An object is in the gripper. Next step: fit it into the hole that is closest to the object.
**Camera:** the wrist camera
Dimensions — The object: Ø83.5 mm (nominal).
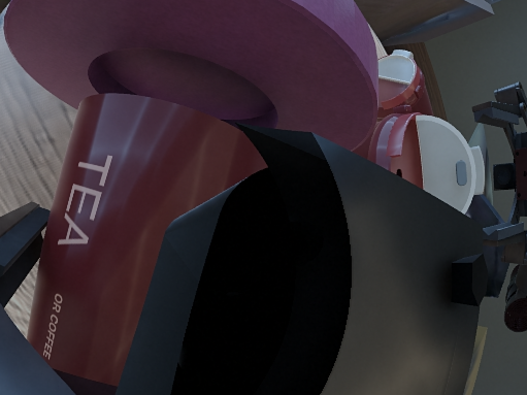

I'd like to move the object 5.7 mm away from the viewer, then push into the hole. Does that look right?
Yes. It's already straight, so go ahead.
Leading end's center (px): (173,141)
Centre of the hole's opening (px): (180,104)
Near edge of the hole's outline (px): (193,55)
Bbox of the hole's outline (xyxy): [87, 47, 278, 141]
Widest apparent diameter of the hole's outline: 196 px
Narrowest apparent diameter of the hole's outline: 78 px
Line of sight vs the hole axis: 68 degrees

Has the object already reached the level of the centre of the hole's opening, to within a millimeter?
No
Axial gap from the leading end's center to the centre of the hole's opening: 19.3 mm
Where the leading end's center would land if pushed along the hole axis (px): (185,100)
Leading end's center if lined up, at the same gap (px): (169,143)
